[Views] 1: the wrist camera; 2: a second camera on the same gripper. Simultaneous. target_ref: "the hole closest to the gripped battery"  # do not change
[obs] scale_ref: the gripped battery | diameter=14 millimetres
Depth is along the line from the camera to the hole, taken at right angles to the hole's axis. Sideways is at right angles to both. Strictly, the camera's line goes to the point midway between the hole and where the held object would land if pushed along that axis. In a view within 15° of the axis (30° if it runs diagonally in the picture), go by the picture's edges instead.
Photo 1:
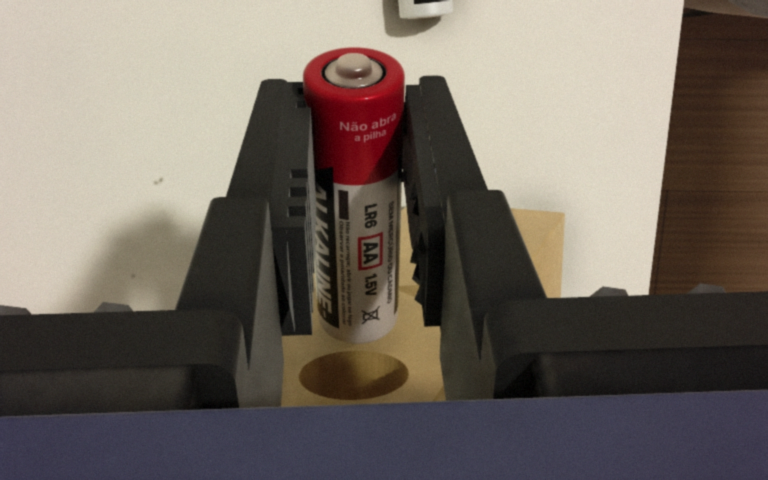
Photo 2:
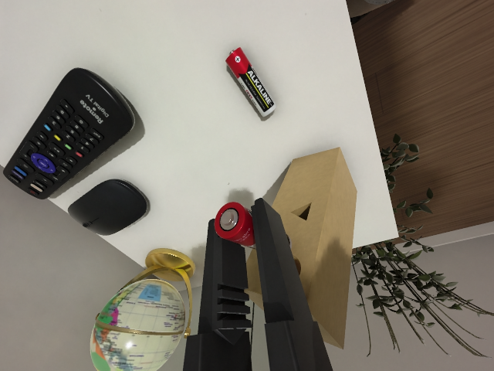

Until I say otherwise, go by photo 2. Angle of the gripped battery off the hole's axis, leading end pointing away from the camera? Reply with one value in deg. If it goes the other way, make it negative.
21.6
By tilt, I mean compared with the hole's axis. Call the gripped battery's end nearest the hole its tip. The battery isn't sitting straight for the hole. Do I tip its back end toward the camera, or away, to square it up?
Away
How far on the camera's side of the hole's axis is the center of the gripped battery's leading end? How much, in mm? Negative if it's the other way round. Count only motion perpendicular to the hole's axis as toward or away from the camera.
-9.6
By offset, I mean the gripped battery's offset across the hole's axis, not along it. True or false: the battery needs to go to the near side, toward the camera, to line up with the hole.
True
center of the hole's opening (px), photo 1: (353, 373)
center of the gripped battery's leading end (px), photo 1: (357, 316)
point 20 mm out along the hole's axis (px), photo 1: (350, 258)
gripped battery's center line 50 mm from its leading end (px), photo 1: (353, 63)
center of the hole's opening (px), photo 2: (284, 269)
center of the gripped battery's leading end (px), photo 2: (280, 244)
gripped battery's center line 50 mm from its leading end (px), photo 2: (226, 218)
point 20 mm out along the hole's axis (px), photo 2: (265, 247)
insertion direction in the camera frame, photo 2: [0.53, 0.72, 0.44]
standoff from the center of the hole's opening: 5.3 mm
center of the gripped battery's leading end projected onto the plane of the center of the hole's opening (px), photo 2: (284, 250)
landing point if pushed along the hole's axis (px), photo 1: (358, 344)
